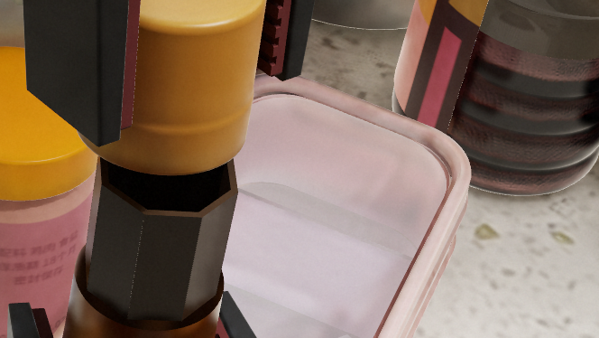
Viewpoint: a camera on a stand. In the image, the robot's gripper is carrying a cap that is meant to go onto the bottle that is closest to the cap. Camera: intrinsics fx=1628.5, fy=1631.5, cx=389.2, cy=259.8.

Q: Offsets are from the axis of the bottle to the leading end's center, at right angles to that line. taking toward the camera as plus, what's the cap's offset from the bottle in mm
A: -3.1 mm

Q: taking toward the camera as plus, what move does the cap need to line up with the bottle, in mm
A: +3.1 mm

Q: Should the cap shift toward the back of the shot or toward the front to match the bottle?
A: Toward the front

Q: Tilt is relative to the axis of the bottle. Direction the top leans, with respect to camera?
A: Away from the camera.

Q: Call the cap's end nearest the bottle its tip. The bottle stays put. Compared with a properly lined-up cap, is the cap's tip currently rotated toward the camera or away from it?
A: The tip is rotated 6° toward the camera.

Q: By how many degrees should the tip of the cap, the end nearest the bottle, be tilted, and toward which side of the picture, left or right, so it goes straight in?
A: 3° to the left

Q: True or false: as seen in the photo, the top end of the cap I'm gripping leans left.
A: True

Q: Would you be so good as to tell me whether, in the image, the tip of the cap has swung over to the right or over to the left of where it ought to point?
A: It has swung 3° over to the right.

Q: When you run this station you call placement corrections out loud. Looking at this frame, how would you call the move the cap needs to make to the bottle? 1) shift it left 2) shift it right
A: 2
